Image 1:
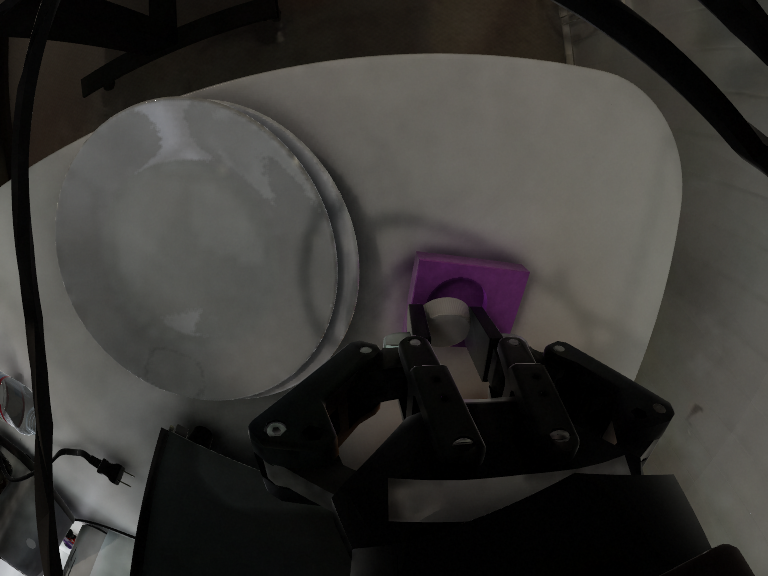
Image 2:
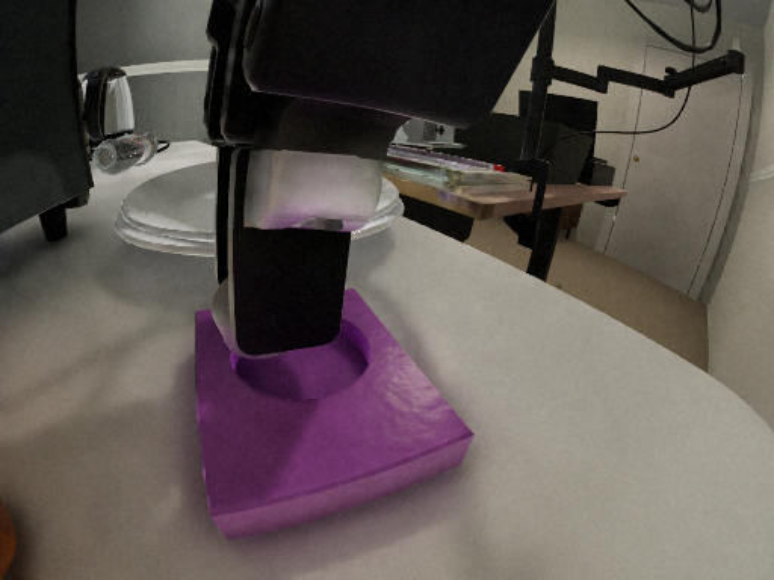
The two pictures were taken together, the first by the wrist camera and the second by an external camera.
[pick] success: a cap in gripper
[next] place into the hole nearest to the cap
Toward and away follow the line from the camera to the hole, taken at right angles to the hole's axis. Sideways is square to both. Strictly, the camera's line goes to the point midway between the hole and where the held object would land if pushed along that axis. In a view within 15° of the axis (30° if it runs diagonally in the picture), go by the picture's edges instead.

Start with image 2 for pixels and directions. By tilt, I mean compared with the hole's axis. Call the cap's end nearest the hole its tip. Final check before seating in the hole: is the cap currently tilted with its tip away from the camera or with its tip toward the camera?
It is tilted with its tip 5° away from the camera.

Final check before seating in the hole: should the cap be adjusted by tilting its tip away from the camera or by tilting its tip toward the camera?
It should be adjusted by tilting its tip 5° toward the camera.

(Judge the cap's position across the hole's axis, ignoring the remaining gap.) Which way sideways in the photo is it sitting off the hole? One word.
left

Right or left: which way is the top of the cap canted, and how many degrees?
Left, 17 degrees

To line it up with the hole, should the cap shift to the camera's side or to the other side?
the camera's side
